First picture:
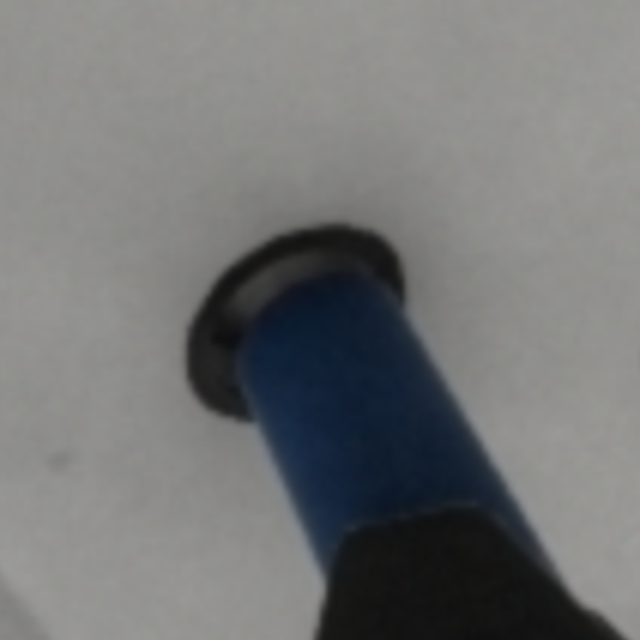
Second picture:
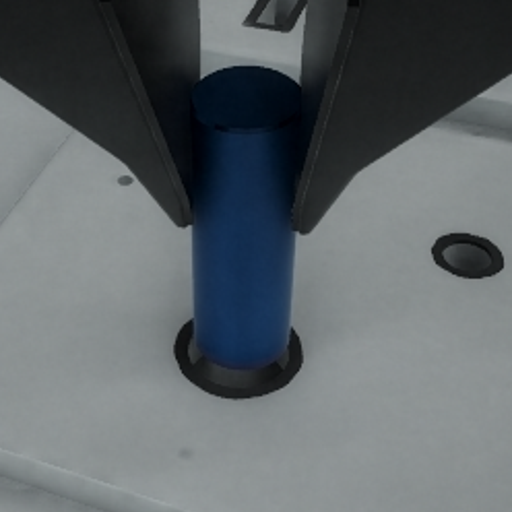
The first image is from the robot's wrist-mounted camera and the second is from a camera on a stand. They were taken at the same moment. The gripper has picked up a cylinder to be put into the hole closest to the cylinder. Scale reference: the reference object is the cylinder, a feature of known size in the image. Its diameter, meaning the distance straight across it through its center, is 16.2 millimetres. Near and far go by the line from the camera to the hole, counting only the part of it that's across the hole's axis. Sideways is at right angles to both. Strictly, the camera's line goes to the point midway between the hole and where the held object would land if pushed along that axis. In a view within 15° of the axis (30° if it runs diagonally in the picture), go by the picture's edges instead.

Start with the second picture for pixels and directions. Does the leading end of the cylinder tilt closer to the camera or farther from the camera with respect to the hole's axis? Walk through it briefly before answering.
If it were straight, the cylinder would be seen about 44° from end-on
It's seen about 42° from end-on
Its back end leans 44 - 42 = 2° closer to the camera, so its leading end points farther from the camera
=> Farther
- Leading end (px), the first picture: (318, 340)
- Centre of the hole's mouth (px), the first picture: (299, 327)
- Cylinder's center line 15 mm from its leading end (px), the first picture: (377, 455)
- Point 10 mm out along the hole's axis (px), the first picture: (340, 397)
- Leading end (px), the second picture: (241, 335)
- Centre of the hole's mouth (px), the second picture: (238, 350)
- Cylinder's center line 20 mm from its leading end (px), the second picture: (243, 251)
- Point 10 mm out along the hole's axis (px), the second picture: (240, 308)
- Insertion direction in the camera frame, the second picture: [0.06, 0.76, 0.64]
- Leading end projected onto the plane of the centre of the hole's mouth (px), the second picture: (240, 346)
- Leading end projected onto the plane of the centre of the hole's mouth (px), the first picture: (308, 323)
